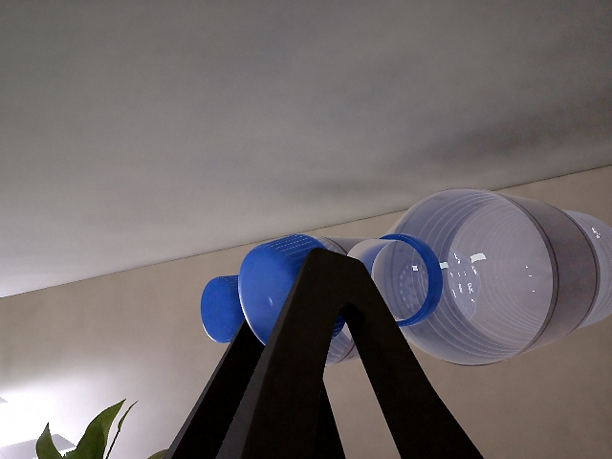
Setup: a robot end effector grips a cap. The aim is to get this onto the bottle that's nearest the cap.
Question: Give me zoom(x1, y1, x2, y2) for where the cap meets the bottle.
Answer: zoom(250, 160, 470, 380)
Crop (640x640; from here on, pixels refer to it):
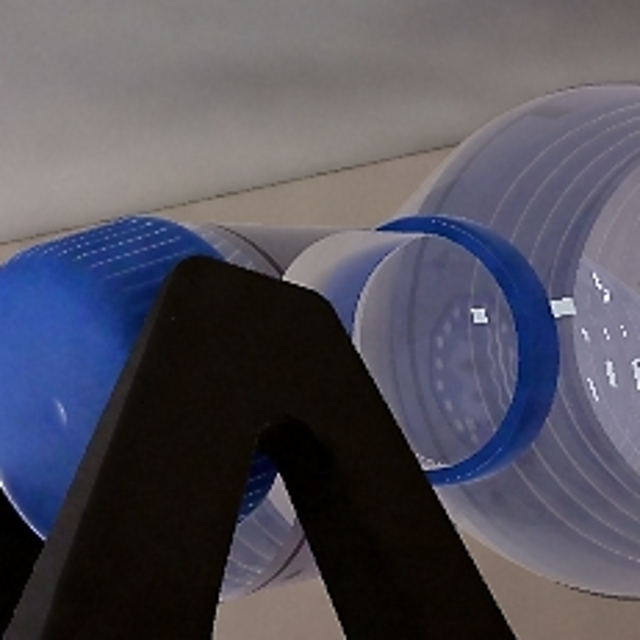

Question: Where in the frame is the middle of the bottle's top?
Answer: [354, 354]

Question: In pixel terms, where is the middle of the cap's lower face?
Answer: [168, 373]

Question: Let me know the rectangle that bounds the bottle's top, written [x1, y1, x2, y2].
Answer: [265, 232, 458, 478]

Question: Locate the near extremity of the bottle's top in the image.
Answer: [459, 346]

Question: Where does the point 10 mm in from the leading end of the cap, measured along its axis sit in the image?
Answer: [84, 404]

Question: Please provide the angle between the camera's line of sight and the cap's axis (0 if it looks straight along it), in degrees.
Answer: 52°

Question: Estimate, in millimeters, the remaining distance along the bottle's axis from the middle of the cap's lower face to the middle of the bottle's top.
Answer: 25 mm

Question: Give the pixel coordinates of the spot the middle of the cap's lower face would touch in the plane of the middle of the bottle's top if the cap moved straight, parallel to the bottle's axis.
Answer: [342, 360]

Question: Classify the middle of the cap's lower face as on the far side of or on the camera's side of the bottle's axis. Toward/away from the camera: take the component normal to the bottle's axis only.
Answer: Far side

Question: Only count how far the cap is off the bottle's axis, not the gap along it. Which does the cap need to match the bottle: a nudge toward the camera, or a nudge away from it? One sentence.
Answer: It needs a nudge toward the camera.

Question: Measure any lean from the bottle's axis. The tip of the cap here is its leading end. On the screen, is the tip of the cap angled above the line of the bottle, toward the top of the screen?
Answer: Yes

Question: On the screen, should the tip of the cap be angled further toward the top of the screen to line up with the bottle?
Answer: No

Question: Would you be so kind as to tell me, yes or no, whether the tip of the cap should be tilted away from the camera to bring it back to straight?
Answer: Yes

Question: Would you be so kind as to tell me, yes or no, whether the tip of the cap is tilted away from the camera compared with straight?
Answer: No
